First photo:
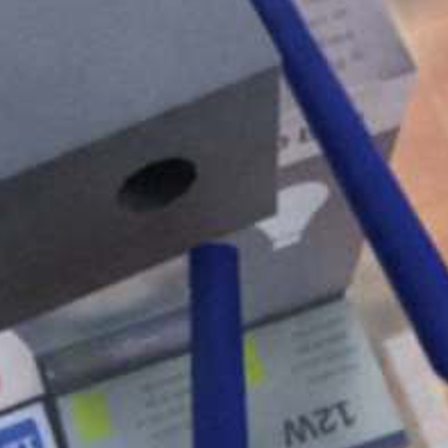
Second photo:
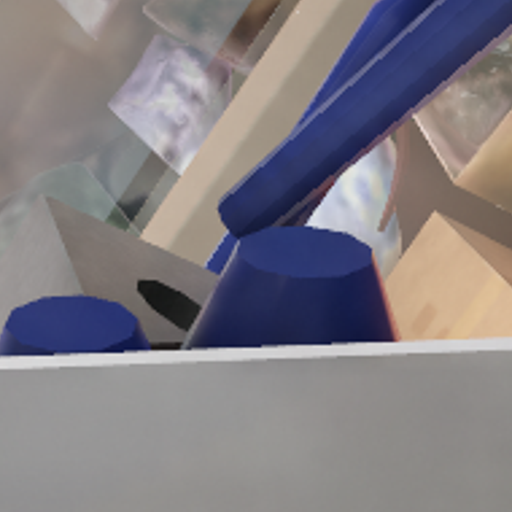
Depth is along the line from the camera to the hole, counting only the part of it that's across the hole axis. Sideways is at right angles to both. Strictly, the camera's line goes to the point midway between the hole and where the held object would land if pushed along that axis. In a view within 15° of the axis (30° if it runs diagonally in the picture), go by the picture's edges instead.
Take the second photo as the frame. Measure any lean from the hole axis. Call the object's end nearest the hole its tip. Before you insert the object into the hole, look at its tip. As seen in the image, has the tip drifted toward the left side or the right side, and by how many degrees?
The left side, 13 degrees
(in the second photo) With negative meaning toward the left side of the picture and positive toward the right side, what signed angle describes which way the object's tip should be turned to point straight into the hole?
+13°
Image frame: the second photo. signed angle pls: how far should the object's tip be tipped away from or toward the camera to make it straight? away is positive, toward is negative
-18°
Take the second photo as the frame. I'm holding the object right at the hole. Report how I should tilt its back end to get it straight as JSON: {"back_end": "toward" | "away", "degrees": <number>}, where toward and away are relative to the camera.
{"back_end": "away", "degrees": 18}
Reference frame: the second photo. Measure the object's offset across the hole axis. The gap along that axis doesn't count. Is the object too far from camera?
Yes
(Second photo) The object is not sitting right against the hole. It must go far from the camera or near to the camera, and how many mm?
Near to the camera, by 4.5 mm.
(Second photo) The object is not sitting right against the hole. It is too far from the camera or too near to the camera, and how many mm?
Too far from the camera, by 4.5 mm.
